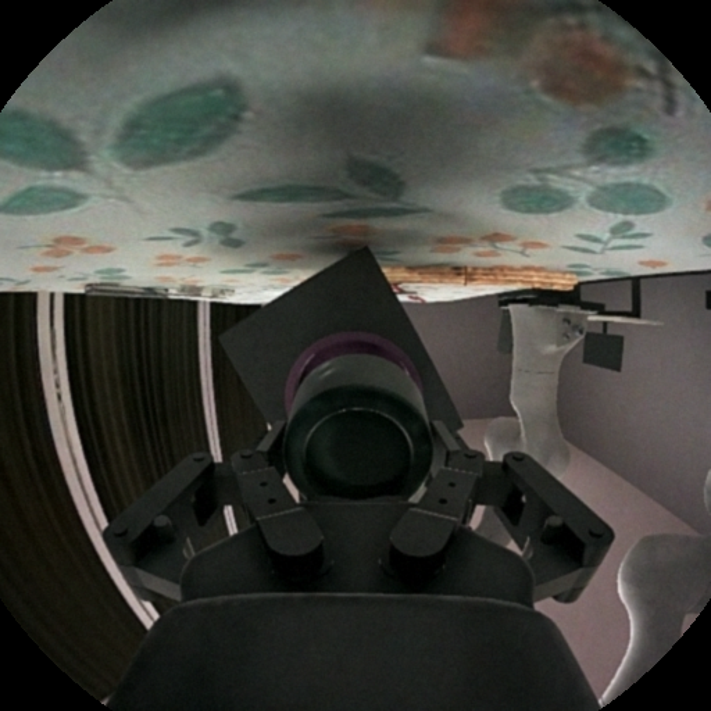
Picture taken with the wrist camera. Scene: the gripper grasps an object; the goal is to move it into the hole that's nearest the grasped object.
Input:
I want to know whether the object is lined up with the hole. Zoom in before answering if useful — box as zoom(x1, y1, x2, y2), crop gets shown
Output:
zoom(270, 310, 490, 530)
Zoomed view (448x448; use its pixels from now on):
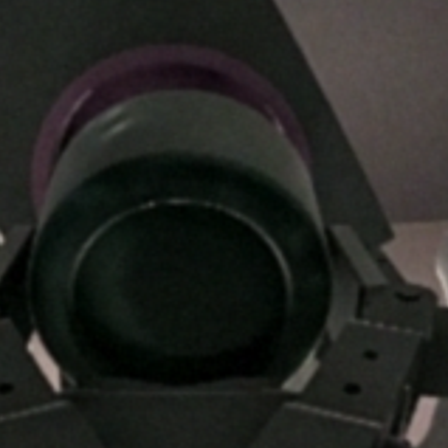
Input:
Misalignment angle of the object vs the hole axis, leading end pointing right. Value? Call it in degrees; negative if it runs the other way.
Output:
0
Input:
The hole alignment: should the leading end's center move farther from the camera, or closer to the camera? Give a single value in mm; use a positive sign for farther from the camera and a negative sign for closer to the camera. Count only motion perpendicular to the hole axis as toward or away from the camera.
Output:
-4
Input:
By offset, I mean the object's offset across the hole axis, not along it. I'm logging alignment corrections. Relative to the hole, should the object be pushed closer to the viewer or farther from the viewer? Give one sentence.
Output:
It should be pushed closer to the viewer.
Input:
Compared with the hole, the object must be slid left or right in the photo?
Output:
Left
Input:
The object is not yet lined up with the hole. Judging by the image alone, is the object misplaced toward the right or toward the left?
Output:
Toward the right
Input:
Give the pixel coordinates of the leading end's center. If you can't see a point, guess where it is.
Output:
x=180, y=225
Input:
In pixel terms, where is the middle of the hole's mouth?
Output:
x=170, y=187
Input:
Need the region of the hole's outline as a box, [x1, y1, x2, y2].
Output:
[48, 62, 294, 298]
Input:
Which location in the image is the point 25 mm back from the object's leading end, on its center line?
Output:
x=180, y=260
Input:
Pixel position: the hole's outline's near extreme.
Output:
x=178, y=62
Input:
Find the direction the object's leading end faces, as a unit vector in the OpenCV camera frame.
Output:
[0.01, -0.14, 0.99]
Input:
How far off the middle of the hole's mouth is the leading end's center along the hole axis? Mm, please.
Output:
Hard to tell from this far: roughly 17 to 37 mm. A closer look would help.
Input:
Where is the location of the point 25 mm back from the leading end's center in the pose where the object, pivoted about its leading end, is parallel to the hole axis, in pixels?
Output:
x=179, y=260
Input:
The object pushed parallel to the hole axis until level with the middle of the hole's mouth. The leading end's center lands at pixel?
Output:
x=181, y=200
